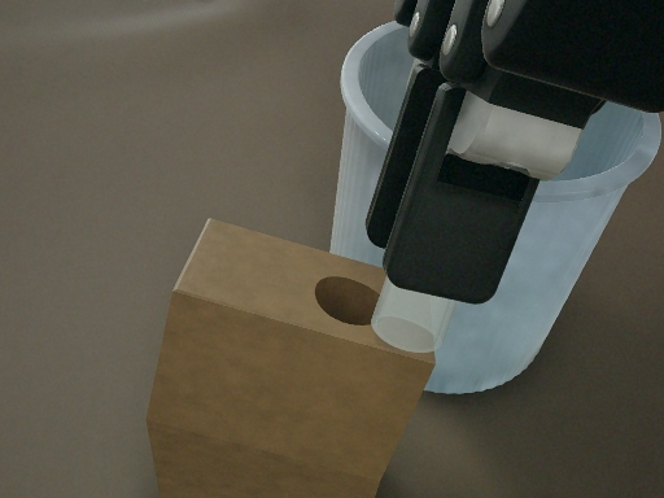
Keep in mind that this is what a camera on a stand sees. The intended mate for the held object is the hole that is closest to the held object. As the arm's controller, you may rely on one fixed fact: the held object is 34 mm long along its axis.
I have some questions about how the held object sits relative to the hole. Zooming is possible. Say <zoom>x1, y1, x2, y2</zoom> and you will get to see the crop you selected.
<zoom>250, 130, 590, 470</zoom>
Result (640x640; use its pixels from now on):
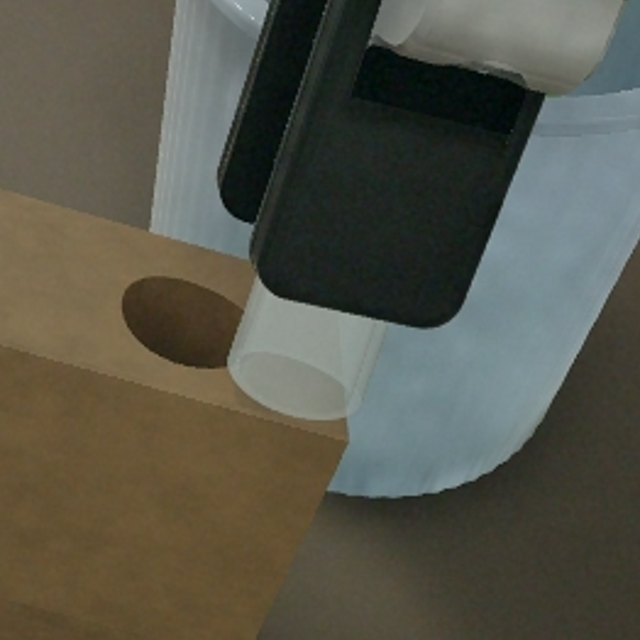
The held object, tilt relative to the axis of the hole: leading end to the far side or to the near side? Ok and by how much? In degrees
9° to the near side
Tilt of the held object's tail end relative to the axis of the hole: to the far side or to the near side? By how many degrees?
9° to the far side
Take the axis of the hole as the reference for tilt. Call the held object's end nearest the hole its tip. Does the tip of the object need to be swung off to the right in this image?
No.
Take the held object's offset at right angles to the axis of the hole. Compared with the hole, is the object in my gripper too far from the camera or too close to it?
It's too close to the camera.
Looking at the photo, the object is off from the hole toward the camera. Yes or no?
Yes
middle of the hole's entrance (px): (189, 321)
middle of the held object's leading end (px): (292, 383)
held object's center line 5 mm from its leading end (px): (305, 345)
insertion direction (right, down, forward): [-0.28, 0.82, 0.50]
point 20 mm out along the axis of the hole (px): (241, 182)
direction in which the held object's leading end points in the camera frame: [-0.26, 0.90, 0.35]
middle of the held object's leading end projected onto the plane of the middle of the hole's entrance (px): (284, 400)
